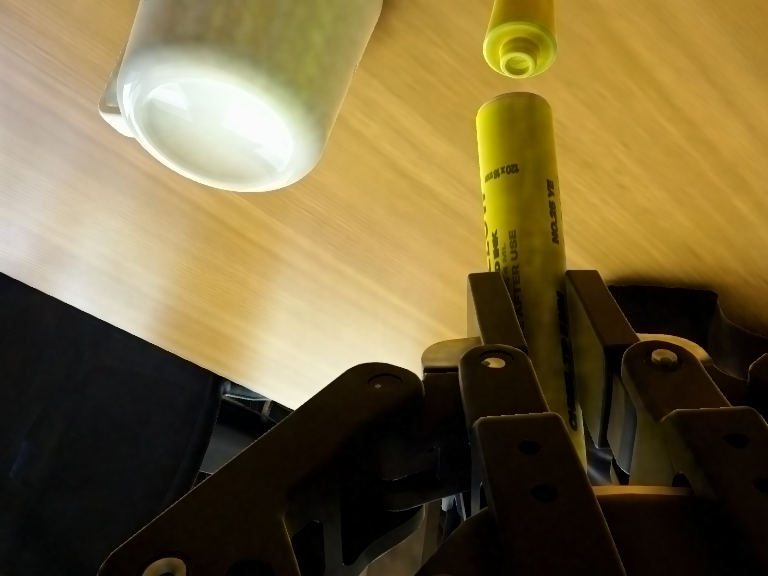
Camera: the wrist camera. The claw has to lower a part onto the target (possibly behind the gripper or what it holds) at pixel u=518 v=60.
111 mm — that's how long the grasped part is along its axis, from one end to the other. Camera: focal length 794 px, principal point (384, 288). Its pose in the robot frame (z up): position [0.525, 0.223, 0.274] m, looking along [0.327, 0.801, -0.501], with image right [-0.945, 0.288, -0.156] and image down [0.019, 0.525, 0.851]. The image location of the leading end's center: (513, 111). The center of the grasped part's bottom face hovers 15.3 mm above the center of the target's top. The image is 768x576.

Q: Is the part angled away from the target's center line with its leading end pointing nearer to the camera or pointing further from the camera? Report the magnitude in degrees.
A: 11.1° nearer
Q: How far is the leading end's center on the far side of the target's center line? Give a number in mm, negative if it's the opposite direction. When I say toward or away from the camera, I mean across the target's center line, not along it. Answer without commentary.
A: 1.9
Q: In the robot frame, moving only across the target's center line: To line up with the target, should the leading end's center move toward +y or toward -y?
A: -y
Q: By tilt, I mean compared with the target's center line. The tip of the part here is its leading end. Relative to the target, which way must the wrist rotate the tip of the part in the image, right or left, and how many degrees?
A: Right, 9.1 degrees
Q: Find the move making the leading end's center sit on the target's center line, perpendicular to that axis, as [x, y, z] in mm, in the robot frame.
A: [-0.5, -1.9, 0.0]
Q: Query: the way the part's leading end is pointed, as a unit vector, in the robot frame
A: [0.11, -0.22, -0.97]
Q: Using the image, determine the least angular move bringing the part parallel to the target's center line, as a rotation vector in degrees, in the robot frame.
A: [13, 6, 0]
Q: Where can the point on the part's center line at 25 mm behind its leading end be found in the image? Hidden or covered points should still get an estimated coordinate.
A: (521, 204)
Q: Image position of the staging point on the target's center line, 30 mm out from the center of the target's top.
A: (509, 152)
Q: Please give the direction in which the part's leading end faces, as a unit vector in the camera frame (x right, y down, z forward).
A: [-0.02, -0.94, 0.35]
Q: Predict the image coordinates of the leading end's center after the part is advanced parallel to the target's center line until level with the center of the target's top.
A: (518, 66)
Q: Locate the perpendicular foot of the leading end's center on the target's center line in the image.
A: (514, 105)
